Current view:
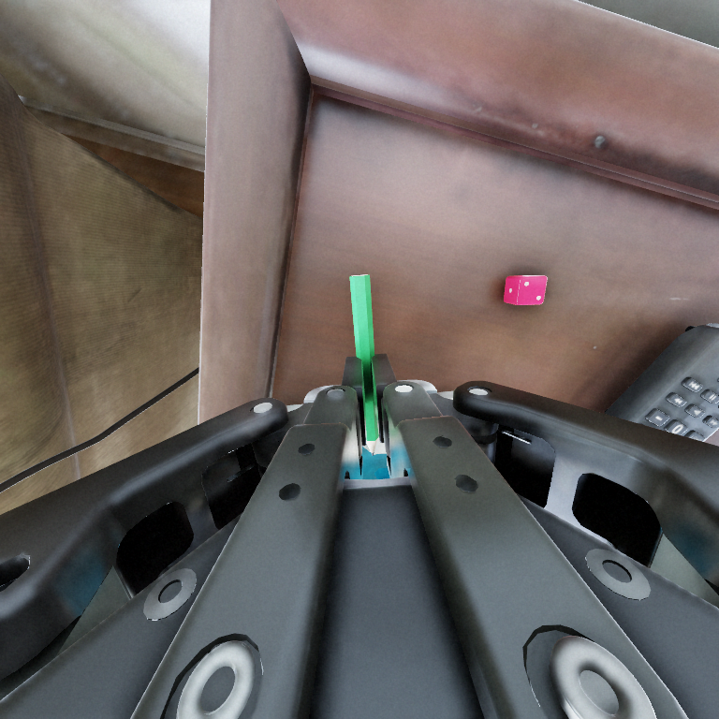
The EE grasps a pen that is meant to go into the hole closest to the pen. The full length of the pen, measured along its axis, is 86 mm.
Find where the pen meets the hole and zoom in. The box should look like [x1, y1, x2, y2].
[310, 370, 420, 480]
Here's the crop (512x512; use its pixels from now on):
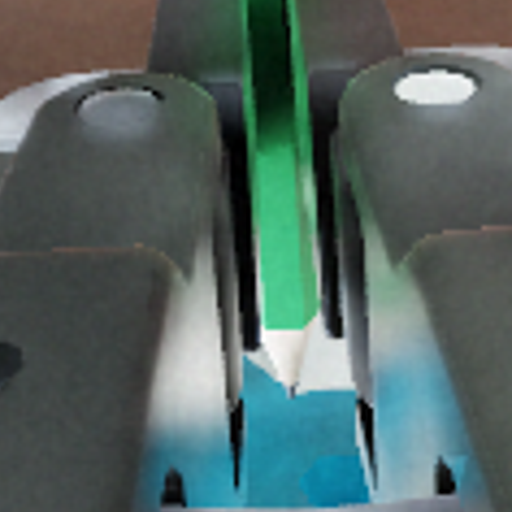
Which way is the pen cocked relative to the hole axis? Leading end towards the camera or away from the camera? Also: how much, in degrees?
0 degrees
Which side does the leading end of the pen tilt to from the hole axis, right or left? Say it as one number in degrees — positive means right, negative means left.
0
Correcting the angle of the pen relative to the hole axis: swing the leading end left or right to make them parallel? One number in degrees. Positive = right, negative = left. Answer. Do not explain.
0
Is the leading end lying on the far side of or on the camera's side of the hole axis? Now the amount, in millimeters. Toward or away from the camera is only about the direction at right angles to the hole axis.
Far side, 4.9 mm
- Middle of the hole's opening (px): x=340, y=482
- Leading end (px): x=291, y=398
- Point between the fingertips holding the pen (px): x=272, y=32
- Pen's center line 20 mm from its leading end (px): x=280, y=237
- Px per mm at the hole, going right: 9.5
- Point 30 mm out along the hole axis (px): x=324, y=237
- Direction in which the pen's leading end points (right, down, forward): [0.08, 0.94, 0.33]
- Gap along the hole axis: 7.1 mm
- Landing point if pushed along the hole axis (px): x=295, y=451
